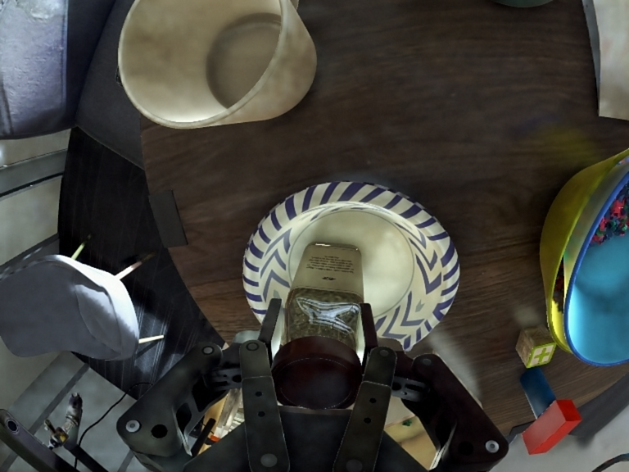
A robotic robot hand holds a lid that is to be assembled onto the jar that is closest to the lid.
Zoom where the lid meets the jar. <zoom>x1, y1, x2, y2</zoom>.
<zoom>260, 290, 380, 410</zoom>
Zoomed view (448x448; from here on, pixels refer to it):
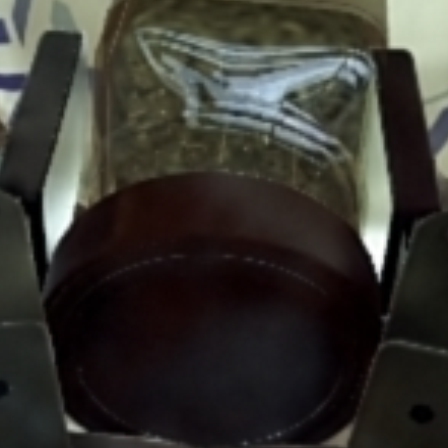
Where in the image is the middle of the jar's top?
[215, 266]
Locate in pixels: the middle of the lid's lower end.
[212, 298]
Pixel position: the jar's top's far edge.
[201, 352]
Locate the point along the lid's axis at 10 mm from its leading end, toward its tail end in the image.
[208, 353]
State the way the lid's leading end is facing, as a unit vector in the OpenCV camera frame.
[0.05, -0.32, 0.95]
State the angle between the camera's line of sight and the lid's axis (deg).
44.1°
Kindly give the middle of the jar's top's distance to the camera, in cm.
15.4 cm
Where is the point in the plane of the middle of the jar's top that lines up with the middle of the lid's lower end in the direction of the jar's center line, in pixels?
[217, 264]
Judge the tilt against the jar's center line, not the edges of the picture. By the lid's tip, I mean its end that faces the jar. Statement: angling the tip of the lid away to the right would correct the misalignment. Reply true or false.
true
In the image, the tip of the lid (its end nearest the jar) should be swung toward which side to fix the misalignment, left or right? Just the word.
right
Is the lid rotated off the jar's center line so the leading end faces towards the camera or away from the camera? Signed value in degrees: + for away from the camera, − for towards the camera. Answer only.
3.9
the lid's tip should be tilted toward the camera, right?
yes
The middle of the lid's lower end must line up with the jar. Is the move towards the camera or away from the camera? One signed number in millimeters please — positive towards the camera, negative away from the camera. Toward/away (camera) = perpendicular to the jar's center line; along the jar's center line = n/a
-0.5
